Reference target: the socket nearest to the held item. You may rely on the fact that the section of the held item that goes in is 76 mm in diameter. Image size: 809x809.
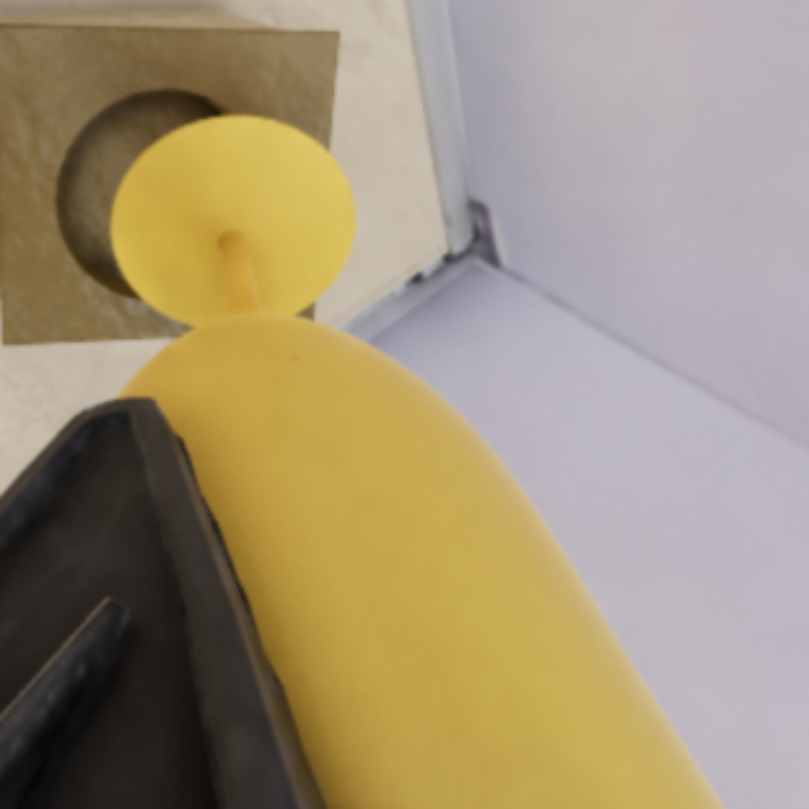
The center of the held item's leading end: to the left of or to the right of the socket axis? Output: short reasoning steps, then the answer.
Leading end at (230, 229), socket at (164, 199)
Gap along the axis ≈ 38.6 mm
Pushed straight in, it lands at (200, 203)
Its miss has a component of 36.4 px to the right
Scale that way ≈ 2.66 px/mm
Offset = 36.4 / 2.66 = 13.7 mm
Answer: right
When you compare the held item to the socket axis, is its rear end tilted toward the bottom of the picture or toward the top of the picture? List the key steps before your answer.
Leading end at (230, 229)
50 mm back along its center line: (244, 324)
If it were straight, that would be at (289, 281)
The difference has a component of 45.0 px toward the bottom of the picture
At about 3.79 px/mm, that's 45.0 / 3.79 = 11.9 mm
Its rear end leans asin(11.9 / 50) = 14° that way, so its leading end points toward the top of the picture
Answer: down
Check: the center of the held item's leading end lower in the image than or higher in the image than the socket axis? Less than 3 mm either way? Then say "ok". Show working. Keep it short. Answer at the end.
Leading end at (230, 229), socket at (164, 199)
Gap along the axis ≈ 38.6 mm
Pushed straight in, it lands at (200, 203)
Its miss has a component of 4.9 px toward the bottom of the picture
Scale that way ≈ 2.65 px/mm
Offset = 4.9 / 2.65 = 1.8 mm
Answer: ok
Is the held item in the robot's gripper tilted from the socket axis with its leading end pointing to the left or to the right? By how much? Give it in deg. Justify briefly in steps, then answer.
Leading end at (230, 229)
50 mm back along its center line: (244, 324)
If it were straight, that would be at (289, 281)
The difference has a component of 39.2 px to the left
At about 3.88 px/mm, that's 39.2 / 3.88 = 10.1 mm
Its rear end leans asin(10.1 / 50) = 12° that way, so its leading end points to the right
Answer: right, 12 degrees
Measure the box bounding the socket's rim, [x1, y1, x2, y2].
[55, 89, 268, 301]
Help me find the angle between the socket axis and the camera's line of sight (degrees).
17 degrees
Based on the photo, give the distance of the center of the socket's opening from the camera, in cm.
24.9 cm
